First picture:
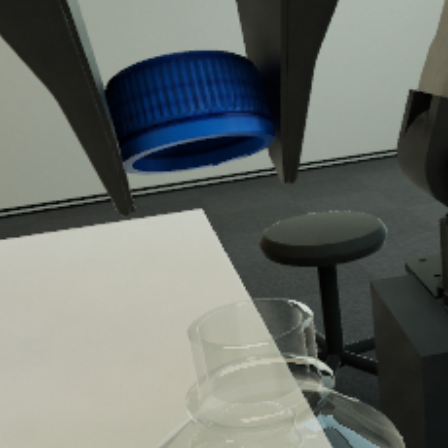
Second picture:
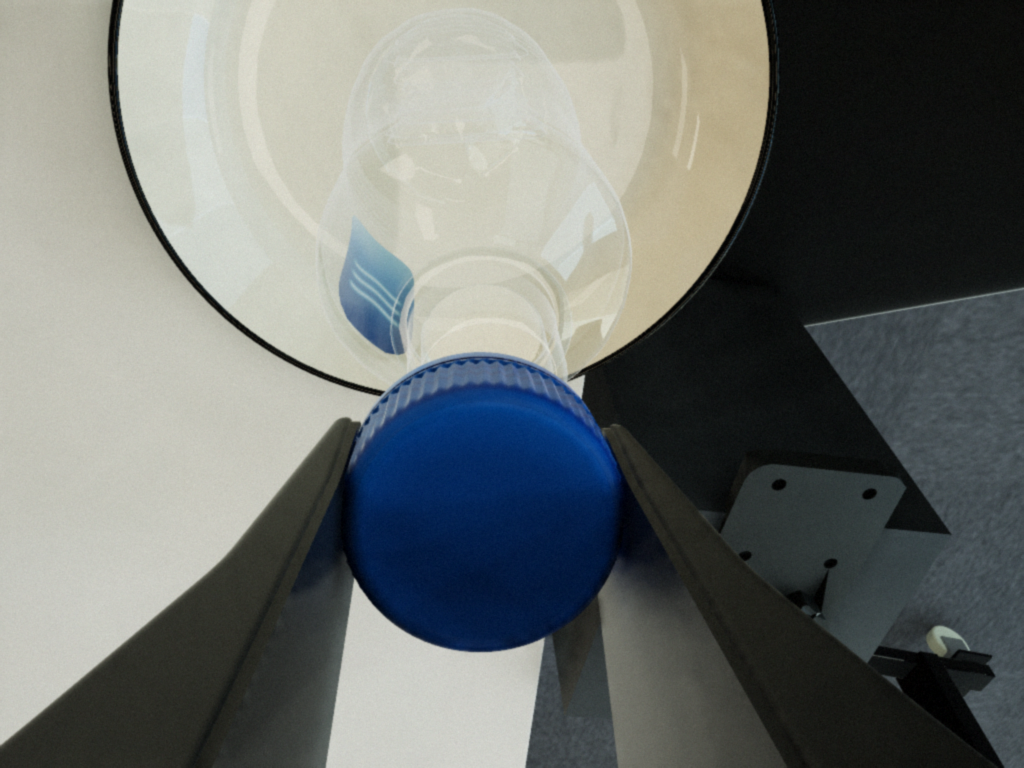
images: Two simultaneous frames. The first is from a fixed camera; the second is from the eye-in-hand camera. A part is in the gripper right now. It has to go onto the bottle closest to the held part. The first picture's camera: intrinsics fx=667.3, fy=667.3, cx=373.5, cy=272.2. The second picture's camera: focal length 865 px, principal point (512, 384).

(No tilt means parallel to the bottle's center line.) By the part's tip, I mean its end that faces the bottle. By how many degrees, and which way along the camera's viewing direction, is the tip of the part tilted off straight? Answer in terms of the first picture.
20° toward the camera
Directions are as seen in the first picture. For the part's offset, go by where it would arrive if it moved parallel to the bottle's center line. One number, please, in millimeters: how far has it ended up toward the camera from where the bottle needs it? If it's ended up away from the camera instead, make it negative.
-9 mm
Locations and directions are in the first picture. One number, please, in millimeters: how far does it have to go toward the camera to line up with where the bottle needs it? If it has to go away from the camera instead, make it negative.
+9 mm
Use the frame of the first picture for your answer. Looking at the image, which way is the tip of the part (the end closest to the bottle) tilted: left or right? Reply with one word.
right
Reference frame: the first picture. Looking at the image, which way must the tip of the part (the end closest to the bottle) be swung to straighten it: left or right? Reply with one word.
left
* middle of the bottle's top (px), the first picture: (250, 320)
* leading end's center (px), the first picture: (200, 154)
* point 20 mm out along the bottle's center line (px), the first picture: (236, 231)
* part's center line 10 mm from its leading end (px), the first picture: (188, 107)
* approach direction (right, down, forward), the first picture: [0.08, 0.93, 0.35]
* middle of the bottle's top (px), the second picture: (487, 382)
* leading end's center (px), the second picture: (479, 476)
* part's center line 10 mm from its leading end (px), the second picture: (482, 506)
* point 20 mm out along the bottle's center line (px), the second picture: (496, 459)
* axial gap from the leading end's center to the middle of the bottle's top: 35 mm
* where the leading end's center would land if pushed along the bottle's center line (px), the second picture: (467, 332)
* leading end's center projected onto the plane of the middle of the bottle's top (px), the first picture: (225, 308)
